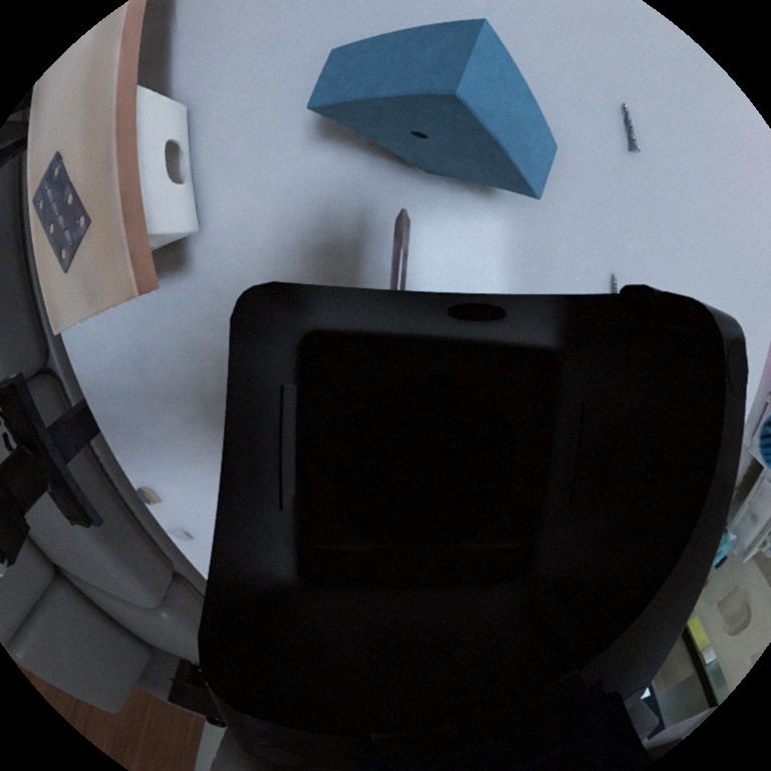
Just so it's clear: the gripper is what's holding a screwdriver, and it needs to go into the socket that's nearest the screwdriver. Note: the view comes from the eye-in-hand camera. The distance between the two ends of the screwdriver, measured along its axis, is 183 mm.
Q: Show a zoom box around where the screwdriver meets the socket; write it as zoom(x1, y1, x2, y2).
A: zoom(280, 50, 550, 320)
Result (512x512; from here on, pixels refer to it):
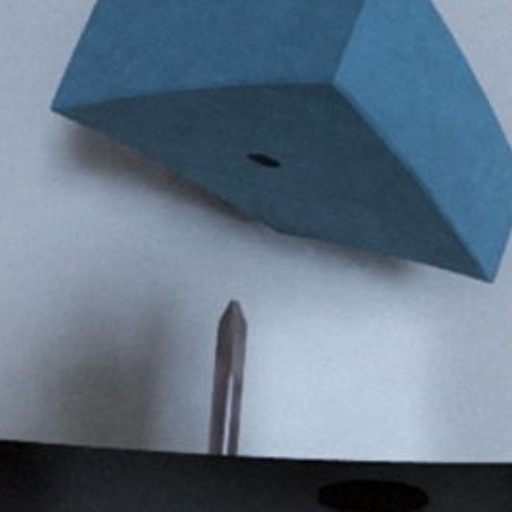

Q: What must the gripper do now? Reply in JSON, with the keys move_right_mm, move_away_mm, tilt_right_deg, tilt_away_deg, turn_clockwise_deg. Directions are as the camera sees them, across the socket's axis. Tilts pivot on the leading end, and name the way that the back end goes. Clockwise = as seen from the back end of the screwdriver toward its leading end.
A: {"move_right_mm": -3.3, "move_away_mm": 4.5, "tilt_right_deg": -13, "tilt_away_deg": 8, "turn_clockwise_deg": 0}
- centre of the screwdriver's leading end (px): [234, 300]
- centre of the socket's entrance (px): [263, 160]
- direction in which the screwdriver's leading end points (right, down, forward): [0.07, -0.94, -0.32]

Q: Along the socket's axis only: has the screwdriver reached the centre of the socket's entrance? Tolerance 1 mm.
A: no
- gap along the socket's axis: 27.3 mm
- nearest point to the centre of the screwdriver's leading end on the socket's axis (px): [215, 296]
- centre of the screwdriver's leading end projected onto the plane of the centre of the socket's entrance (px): [285, 159]
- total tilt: 16°
